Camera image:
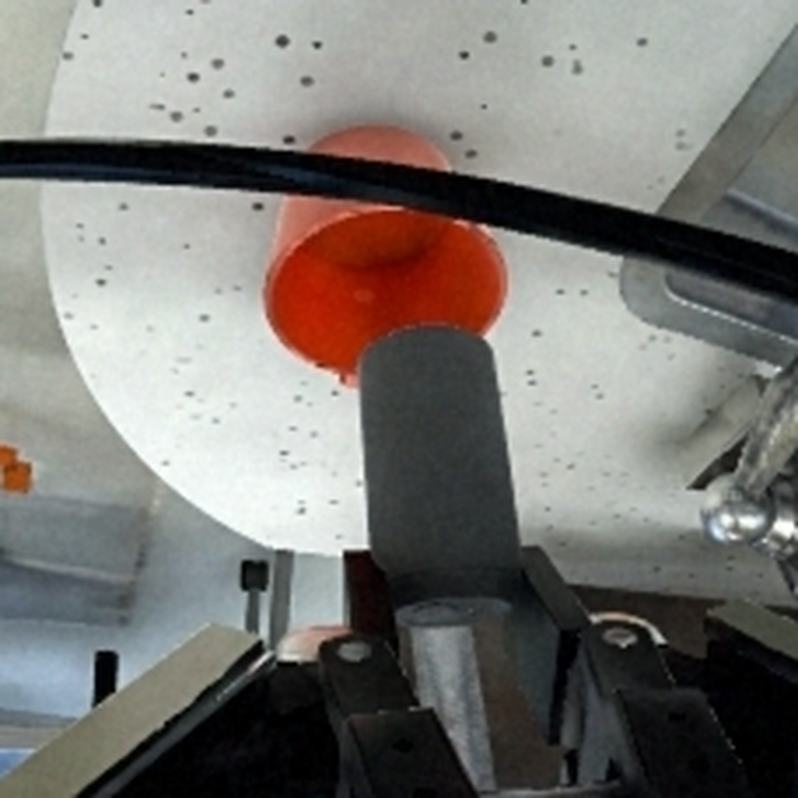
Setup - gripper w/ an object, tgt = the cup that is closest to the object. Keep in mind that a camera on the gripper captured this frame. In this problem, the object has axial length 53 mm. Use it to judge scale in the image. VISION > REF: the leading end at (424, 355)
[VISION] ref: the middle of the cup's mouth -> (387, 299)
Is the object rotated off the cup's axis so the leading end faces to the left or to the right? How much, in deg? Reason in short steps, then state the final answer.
Leading end at (424, 355)
50 mm back along its center line: (449, 596)
If it were straight, that would be at (460, 576)
The difference has a component of 13.1 px to the left
At about 5.68 px/mm, that's 13.1 / 5.68 = 2.3 mm
Its rear end leans asin(2.3 / 50) = 3° that way, so its leading end points to the right
=> 3 degrees right

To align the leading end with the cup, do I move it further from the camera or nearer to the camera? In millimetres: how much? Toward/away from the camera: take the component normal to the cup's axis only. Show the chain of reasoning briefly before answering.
Leading end at (424, 355), cup at (387, 299)
Gap along the axis ≈ 28.9 mm
Pushed straight in, it lands at (406, 259)
Its miss has a component of 36.2 px nearer to the camera
Scale that way ≈ 3.14 px/mm
Offset = 36.2 / 3.14 = 11.5 mm
=> 11.5 mm further

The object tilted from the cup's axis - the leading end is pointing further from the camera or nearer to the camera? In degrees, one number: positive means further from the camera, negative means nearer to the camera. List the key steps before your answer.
If it were straight, the object would be seen about 49° from end-on
It's seen about 59° from end-on
Its rear end leans 59 - 49 = 10° further from the camera, so its leading end points nearer to the camera
=> -10
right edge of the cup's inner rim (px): (500, 282)
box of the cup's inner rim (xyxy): [271, 211, 500, 374]
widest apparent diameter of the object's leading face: 134 px
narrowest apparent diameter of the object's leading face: 68 px
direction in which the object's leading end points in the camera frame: [-0.03, -0.92, 0.38]
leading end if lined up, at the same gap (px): (401, 395)
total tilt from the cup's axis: 11 degrees
